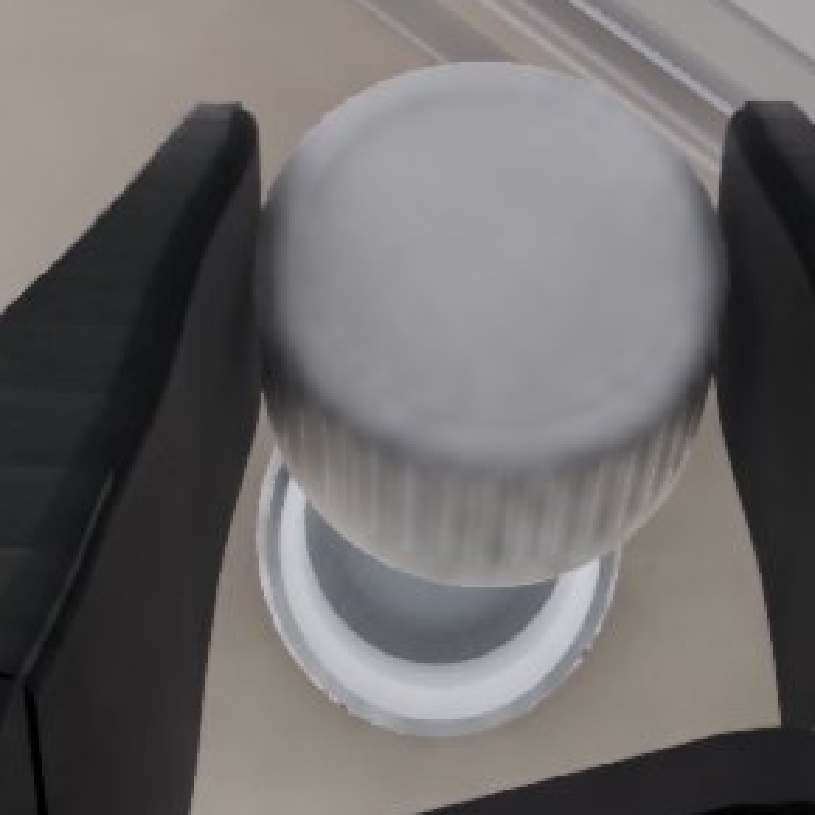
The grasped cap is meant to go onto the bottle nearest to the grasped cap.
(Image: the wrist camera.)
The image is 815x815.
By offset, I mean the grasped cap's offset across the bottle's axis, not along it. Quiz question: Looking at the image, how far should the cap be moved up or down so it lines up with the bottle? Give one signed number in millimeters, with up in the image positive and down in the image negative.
-13.1 mm

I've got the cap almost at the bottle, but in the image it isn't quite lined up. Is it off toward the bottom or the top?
top

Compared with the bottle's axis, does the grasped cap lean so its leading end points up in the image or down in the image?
down

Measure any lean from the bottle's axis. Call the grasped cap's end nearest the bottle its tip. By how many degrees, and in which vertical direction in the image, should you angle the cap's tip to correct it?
26° up

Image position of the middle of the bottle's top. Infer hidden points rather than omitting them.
(440,534)

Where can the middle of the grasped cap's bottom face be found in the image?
(482,366)

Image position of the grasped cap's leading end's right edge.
(699,367)

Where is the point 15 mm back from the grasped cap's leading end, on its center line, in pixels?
(490,262)

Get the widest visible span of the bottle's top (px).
390 px

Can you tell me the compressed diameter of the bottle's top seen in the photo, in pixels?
349 px

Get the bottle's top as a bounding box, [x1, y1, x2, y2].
[265, 348, 616, 738]

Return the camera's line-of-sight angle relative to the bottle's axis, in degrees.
2°

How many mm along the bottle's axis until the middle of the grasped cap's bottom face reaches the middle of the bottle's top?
Hard to tell from nearly end-on: probably 12 to 28 mm. A side view would help.

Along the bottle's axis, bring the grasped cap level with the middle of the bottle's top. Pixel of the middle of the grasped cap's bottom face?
(477,375)

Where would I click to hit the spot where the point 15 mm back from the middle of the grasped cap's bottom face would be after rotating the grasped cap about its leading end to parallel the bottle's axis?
(489,354)

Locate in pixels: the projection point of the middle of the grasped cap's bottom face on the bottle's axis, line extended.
(441,543)
